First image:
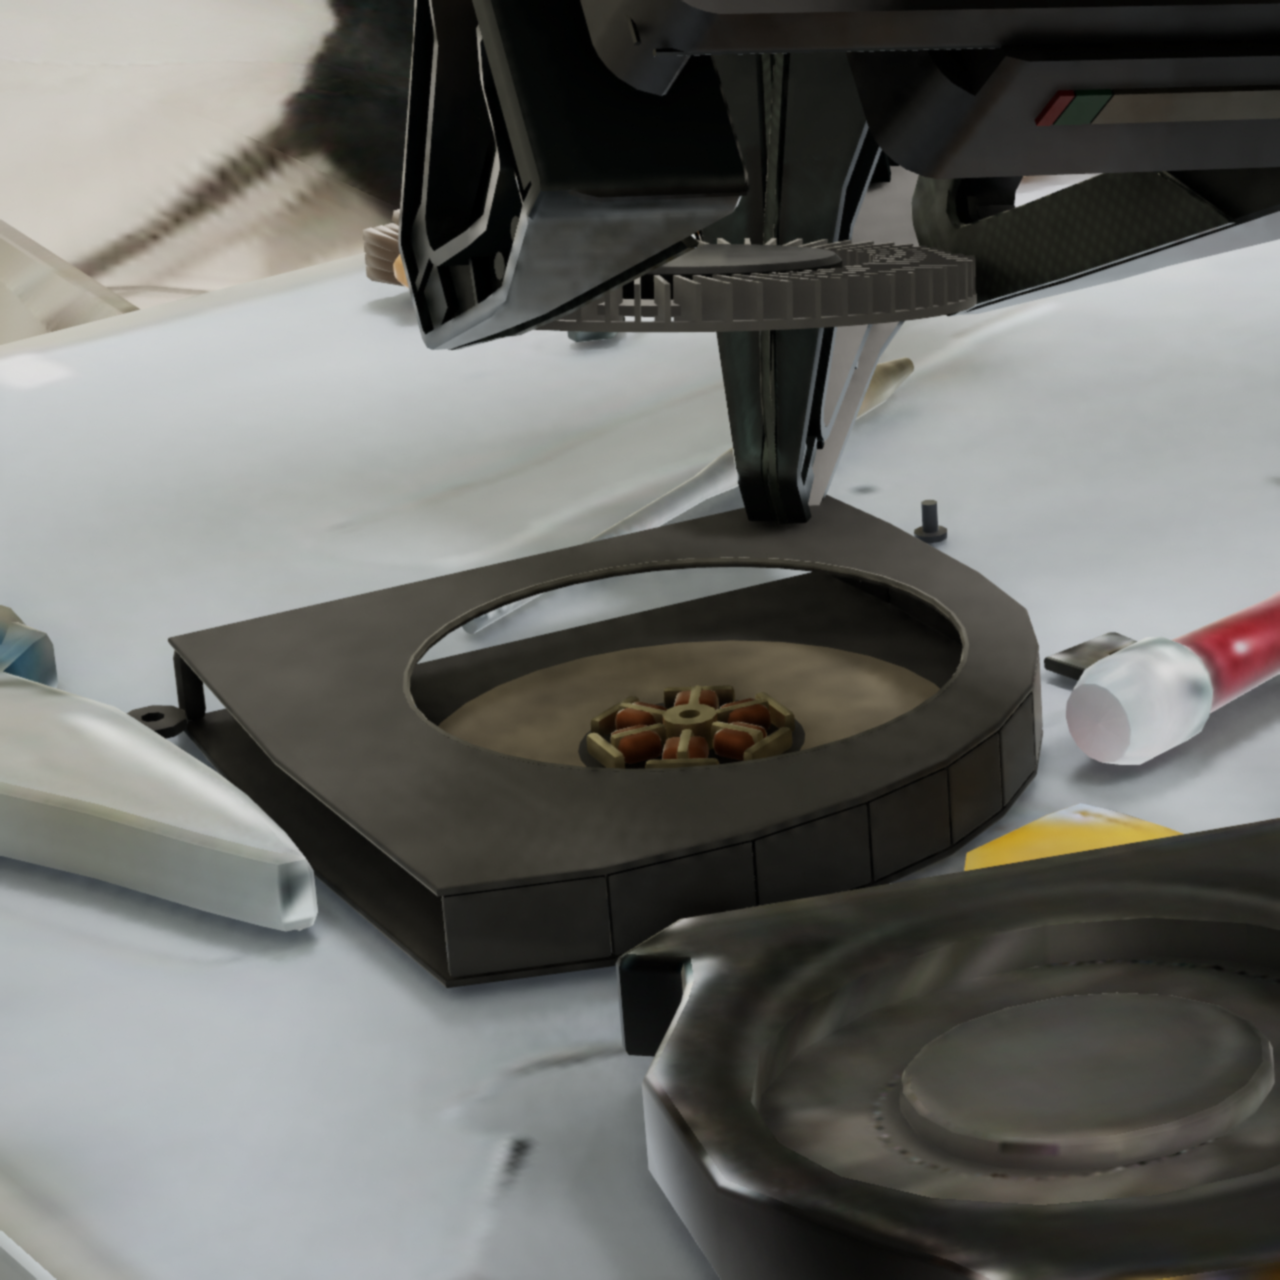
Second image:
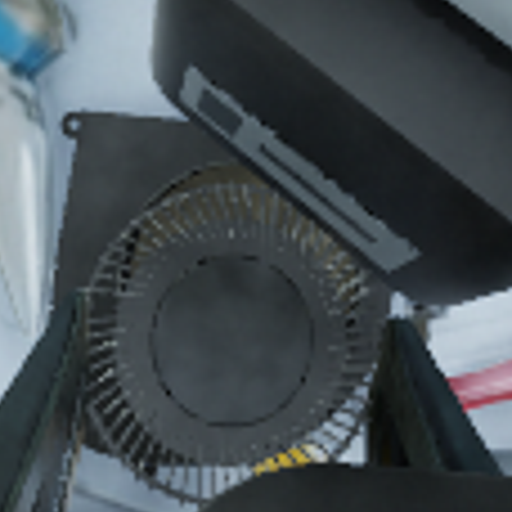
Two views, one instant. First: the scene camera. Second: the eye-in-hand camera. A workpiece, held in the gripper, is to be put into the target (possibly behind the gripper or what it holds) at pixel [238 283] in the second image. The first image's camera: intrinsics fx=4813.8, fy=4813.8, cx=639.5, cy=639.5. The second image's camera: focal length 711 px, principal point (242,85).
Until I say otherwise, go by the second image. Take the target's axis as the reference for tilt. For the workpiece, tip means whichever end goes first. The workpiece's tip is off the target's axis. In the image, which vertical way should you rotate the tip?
Up

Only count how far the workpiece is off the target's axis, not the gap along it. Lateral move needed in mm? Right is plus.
-2.6 mm

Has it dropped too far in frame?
Yes

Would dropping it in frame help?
No

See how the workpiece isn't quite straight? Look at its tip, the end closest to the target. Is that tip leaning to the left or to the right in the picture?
Left
